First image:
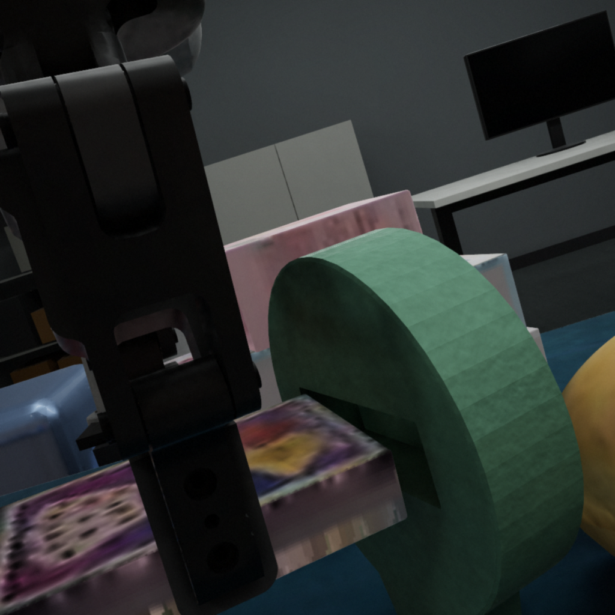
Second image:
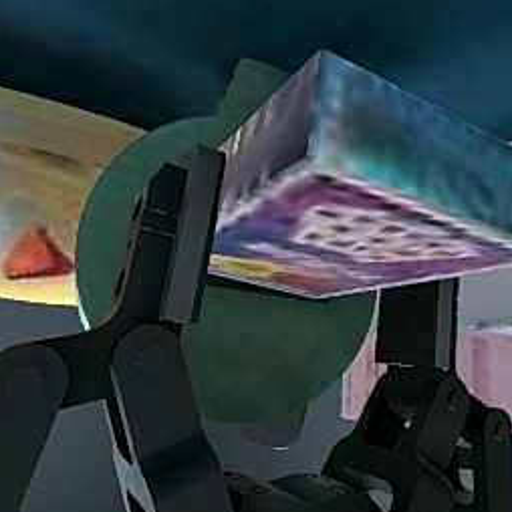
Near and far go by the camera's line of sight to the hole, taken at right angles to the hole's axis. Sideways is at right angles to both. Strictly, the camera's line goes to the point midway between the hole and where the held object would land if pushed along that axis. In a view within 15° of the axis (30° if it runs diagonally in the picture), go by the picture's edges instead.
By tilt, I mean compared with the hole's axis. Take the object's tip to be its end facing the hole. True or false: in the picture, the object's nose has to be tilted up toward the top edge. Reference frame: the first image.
True
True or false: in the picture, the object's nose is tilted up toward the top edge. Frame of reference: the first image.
False
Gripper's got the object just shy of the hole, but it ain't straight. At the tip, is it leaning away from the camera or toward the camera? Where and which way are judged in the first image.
Toward
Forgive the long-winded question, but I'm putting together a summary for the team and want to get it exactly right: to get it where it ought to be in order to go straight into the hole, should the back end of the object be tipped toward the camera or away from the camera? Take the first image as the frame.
Toward
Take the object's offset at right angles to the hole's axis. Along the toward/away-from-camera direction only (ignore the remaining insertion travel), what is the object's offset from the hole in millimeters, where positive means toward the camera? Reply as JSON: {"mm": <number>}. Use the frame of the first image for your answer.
{"mm": 2.5}
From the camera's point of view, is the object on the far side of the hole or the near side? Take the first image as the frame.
The near side
